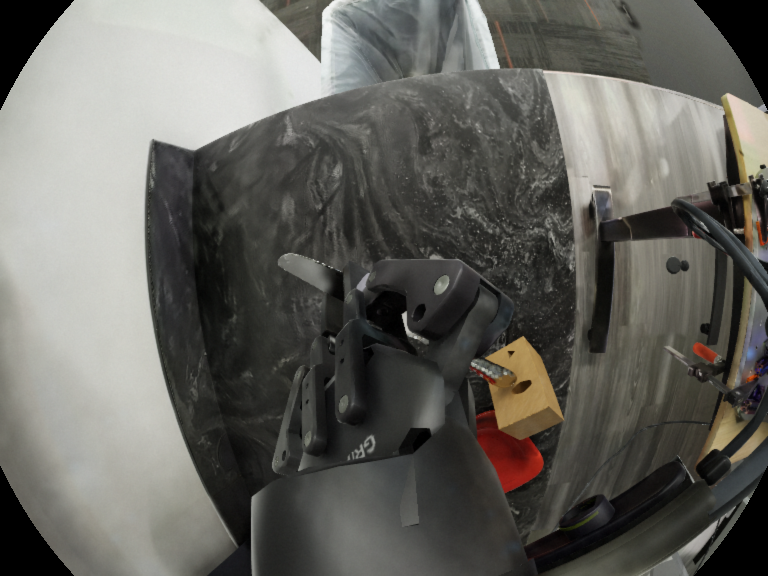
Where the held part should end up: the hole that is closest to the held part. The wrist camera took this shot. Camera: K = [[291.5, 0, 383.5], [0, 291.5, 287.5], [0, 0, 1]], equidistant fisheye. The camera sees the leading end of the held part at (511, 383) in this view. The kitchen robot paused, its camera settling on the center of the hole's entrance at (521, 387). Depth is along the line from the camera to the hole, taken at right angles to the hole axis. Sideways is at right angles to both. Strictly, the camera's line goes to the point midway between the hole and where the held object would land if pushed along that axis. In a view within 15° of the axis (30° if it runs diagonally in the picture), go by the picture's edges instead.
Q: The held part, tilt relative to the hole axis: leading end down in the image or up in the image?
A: up

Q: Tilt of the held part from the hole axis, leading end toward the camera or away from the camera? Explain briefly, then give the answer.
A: Leading end at (511, 383)
50 mm back along its center line: (482, 367)
If it were straight, that would be at (487, 363)
The difference has a component of 1.7 px away from the camera
At about 0.89 px/mm, that's 1.7 / 0.89 = 1.9 mm
Its tail end leans asin(1.9 / 50) = 2° that way, so its leading end points toward the camera
So: toward

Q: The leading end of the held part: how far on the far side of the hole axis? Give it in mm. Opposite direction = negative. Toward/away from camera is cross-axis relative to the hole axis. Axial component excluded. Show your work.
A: Leading end at (511, 383), hole at (521, 387)
Gap along the axis ≈ 9.3 mm
Pushed straight in, it lands at (515, 386)
Its miss has a component of 4.9 px away from the camera
Scale that way ≈ 0.83 px/mm
Offset = 4.9 / 0.83 = 5.9 mm
So: 5.9
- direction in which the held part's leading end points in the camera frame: [0.78, 0.49, 0.39]
